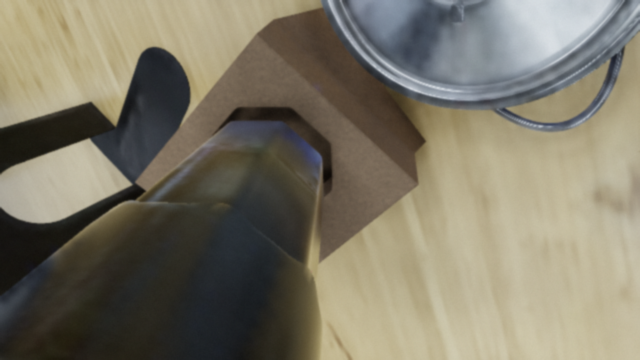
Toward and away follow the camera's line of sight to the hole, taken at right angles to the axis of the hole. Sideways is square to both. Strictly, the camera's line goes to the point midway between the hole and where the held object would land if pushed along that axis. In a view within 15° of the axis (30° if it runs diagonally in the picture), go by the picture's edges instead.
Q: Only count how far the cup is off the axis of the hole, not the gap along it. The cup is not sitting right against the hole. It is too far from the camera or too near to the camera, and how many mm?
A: Too near to the camera, by 4.9 mm.
